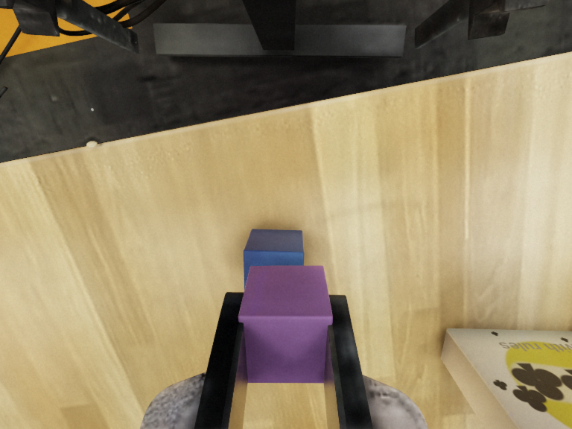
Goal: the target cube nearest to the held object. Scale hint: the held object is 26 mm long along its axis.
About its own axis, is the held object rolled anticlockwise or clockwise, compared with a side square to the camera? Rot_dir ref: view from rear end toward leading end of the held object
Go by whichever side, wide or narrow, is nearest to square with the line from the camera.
Anticlockwise
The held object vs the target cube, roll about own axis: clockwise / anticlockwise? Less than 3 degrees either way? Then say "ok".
ok
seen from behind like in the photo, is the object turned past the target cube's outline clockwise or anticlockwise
anticlockwise
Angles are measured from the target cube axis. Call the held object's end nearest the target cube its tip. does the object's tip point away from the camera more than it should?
no
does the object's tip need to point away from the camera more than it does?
yes
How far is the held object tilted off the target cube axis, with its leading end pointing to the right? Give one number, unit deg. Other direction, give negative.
-0.7
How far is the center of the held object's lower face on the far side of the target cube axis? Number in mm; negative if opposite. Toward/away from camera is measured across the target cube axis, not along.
-4.9
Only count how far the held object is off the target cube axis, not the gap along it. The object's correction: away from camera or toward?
Away from the camera.
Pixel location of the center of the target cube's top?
[273, 278]
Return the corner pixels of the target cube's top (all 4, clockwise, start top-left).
[242, 250], [304, 252], [302, 305], [244, 303]
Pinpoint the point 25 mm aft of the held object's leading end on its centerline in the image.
[285, 350]
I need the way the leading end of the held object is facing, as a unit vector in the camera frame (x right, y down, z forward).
[0.02, -0.38, 0.92]
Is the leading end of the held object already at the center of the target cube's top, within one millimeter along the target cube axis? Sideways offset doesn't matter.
No
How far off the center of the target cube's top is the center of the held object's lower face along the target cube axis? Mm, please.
18.7 mm
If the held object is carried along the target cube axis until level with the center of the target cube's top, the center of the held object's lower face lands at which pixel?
[288, 269]
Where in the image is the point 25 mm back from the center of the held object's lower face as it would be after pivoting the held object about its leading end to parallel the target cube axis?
[285, 345]
